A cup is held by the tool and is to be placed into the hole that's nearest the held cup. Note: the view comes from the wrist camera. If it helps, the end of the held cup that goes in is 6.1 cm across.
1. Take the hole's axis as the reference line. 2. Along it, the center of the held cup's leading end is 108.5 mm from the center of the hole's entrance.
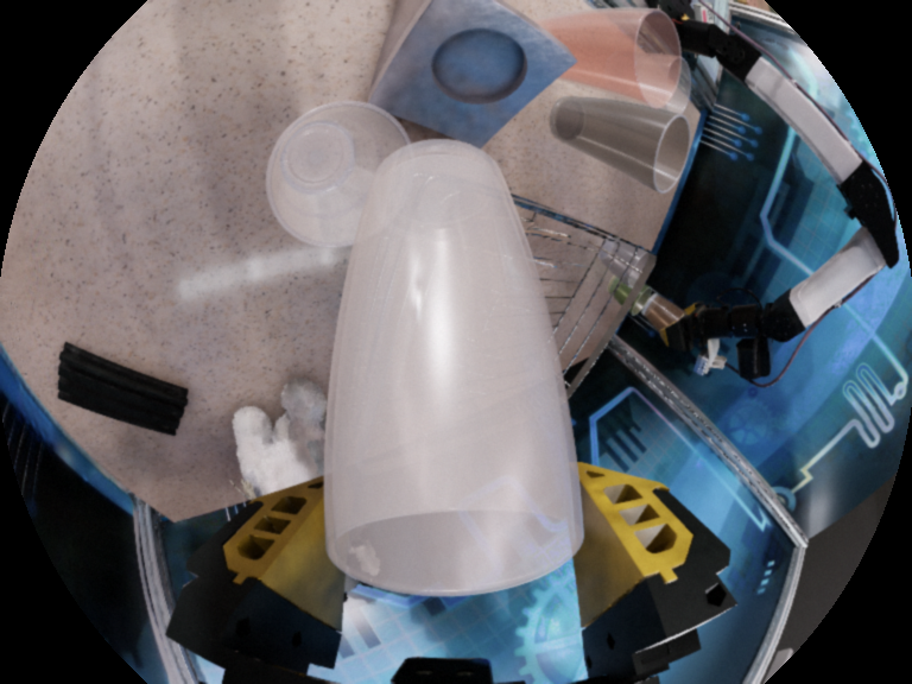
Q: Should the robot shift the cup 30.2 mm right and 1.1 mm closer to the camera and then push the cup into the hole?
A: No. Tilt the cup's back end 3 deg farther from the camera, pivoting on its leading end. Then make that move, and push it straight in.
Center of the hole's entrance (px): (479, 68)
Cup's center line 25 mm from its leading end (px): (439, 231)
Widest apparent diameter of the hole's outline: 97 px
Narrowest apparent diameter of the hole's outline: 75 px
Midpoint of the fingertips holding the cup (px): (455, 476)
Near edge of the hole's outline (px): (476, 28)
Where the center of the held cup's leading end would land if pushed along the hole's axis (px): (433, 75)
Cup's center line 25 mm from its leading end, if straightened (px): (439, 233)
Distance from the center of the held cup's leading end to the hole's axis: 30.2 mm
